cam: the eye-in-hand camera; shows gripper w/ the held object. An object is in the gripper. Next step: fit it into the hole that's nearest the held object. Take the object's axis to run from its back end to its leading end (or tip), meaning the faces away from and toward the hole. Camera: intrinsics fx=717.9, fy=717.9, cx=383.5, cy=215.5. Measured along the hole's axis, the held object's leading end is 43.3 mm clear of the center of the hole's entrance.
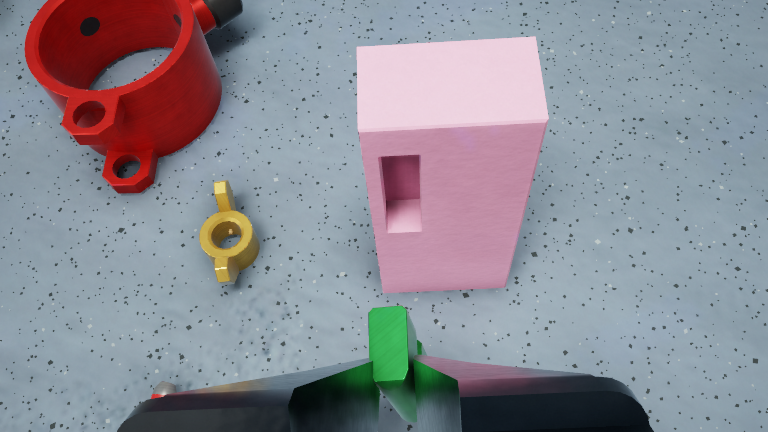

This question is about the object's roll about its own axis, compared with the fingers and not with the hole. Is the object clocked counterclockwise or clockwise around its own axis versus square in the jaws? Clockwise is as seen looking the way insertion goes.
counterclockwise
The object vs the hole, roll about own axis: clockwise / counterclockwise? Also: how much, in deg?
counterclockwise, 7°
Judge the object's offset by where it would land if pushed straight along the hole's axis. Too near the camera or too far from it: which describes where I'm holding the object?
Too far from it.
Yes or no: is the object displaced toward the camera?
No
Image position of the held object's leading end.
(401, 333)
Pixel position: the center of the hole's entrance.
(402, 197)
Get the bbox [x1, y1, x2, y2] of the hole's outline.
[377, 154, 422, 233]
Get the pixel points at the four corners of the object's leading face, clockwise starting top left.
(367, 307), (406, 304), (428, 355), (396, 357)
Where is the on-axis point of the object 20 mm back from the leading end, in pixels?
(403, 404)
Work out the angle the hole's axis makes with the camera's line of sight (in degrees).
61°
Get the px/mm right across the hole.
3.2
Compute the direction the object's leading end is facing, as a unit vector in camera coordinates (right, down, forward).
[-0.03, -0.89, 0.46]
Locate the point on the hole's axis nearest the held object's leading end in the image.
(407, 332)
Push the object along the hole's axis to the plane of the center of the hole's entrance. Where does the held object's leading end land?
(395, 199)
